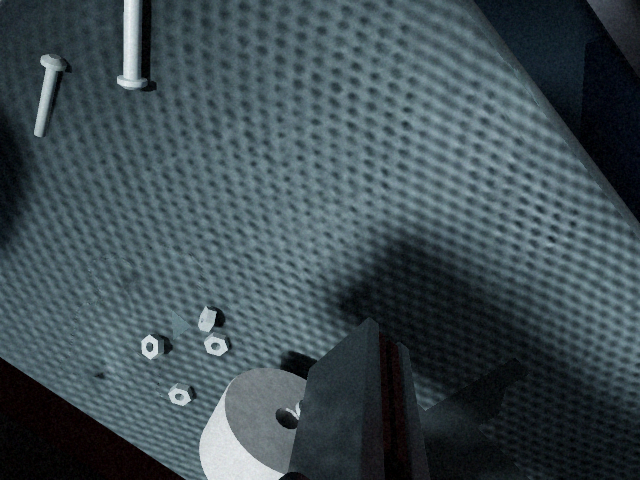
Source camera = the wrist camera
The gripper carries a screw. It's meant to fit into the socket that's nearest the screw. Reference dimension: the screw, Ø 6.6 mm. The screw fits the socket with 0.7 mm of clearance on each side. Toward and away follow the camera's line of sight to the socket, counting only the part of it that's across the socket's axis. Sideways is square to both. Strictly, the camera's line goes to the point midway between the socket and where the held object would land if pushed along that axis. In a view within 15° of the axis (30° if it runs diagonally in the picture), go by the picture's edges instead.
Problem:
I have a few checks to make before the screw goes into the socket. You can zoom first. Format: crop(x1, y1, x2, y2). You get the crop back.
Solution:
crop(230, 380, 330, 480)
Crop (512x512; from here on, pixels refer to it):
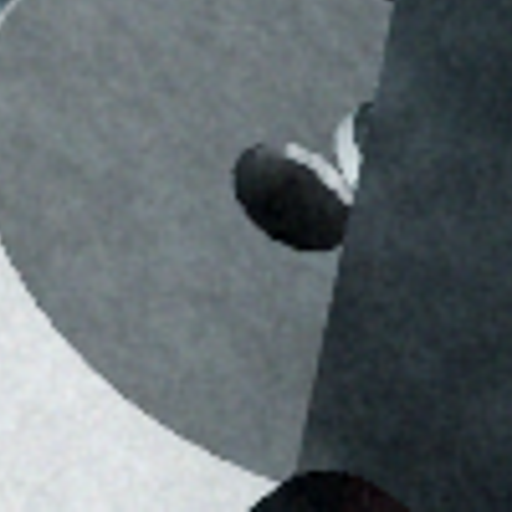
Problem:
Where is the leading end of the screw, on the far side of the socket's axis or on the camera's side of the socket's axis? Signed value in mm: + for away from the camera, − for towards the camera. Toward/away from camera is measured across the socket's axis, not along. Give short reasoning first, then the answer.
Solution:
Leading end at (365, 177), socket at (294, 196)
Gap along the axis ≈ 7.6 mm
Pushed straight in, it lands at (308, 265)
Its miss has a component of 48.7 px towards the camera
Scale that way ≈ 12.25 px/mm
Offset = 48.7 / 12.25 = 4.0 mm
Answer: -4.0
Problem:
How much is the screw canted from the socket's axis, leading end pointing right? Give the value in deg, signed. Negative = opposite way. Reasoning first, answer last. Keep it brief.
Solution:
Leading end at (365, 177)
10 mm back along its center line: (486, 82)
If it were straight, that would be at (444, 56)
The difference has a component of 50.5 px right
At about 18.61 px/mm, that's 50.5 / 18.61 = 2.7 mm
Its tail end leans asin(2.7 / 10) = 16° that way, so its leading end points left
Answer: -16
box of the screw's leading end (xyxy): [322, 124, 409, 230]
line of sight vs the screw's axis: 55°
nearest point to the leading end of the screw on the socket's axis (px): (350, 109)
